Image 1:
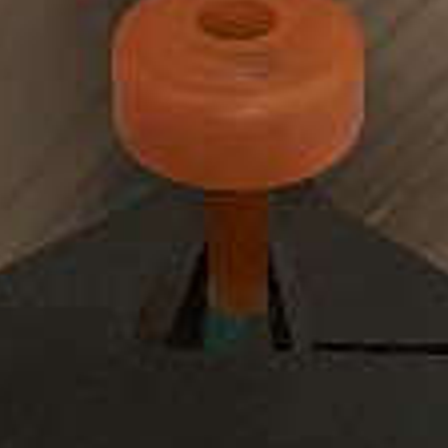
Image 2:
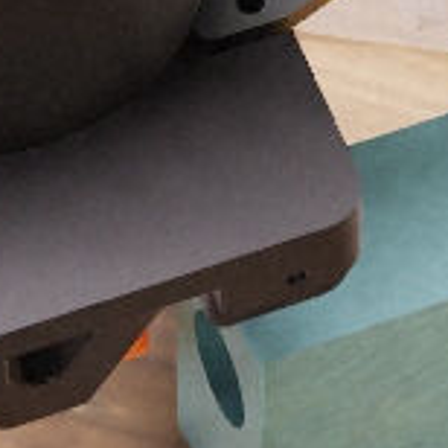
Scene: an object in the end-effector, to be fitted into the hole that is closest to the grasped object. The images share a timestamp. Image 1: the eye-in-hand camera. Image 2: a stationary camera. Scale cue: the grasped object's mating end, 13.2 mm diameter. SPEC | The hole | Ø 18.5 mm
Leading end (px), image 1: (242, 294)
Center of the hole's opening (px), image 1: (192, 312)
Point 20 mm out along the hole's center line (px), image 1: (184, 217)
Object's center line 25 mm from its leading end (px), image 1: (240, 168)
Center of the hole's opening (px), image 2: (219, 368)
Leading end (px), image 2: (138, 320)
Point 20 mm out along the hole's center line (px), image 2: (90, 413)
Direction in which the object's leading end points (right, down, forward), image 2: [0.90, -0.28, 0.32]
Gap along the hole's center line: 9.2 mm
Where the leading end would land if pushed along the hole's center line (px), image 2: (197, 301)
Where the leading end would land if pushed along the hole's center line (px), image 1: (243, 337)
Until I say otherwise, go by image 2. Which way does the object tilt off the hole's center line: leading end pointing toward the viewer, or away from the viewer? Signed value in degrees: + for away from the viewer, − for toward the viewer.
+1
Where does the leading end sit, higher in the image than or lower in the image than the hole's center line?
Higher
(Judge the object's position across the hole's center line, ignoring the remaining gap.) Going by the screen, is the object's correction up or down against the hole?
The correction is down on the screen.
